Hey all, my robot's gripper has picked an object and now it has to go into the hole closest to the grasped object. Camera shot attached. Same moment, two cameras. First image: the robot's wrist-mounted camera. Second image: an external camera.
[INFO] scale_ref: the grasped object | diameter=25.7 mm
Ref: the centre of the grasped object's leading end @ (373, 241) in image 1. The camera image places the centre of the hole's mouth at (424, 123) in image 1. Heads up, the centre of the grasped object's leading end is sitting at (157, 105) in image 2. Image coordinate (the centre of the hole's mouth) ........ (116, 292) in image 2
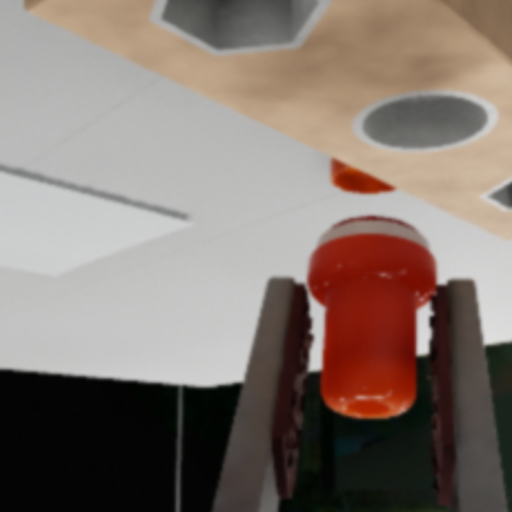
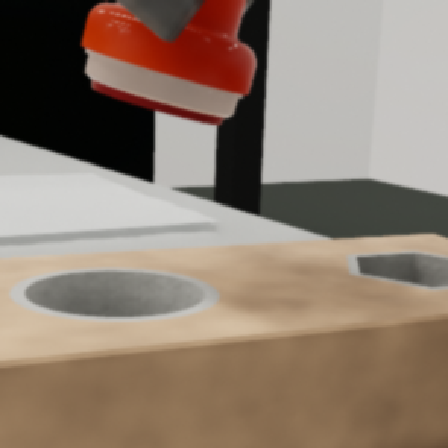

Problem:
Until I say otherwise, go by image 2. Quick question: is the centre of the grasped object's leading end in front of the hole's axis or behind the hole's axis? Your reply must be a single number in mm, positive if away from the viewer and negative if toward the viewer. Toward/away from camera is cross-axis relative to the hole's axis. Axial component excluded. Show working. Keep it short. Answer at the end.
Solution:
Image 2: leading end at (157, 105), hole at (116, 292)
Image 1: leading end at (373, 241), hole at (424, 123)
Let g be the gap along the axis, d the offset away from image 2's camera, and s the offset to the right in image 2
s ≈ 5.7 mm
In image 2 it looks 28.3 mm out along the axis: 0.97 g + 0.26 d - 0.01 s = 28.3
In image 1 it looks -11.3 mm across the axis (right is positive): -0.98 d - 0.18 s = -11.3
Solving: g = 26.4 mm, d = 10.5 mm
So: 10.5

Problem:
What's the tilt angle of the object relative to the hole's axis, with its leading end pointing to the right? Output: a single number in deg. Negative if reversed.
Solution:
-13

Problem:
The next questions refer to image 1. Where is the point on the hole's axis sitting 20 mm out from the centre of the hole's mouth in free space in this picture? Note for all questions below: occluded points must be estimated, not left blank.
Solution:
(428, 213)

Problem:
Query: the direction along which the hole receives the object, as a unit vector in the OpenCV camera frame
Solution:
[-0.01, -0.98, 0.22]

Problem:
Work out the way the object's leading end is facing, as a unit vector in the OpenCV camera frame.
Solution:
[0.06, -0.90, 0.42]

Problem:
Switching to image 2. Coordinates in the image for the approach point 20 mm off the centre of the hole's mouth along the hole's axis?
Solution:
(117, 156)

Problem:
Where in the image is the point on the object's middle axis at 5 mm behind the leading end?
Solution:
(165, 73)

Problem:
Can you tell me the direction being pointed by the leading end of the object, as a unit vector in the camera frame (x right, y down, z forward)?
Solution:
[-0.28, 0.93, 0.25]

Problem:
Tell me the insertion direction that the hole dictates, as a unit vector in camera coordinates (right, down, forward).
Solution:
[-0.06, 0.96, 0.29]

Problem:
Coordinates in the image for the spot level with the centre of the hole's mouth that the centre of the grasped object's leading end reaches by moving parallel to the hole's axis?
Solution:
(154, 275)

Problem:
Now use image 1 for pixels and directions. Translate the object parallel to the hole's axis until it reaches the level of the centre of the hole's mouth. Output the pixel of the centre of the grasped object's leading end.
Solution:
(369, 120)

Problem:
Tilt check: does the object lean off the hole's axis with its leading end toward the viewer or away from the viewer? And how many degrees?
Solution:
13° away
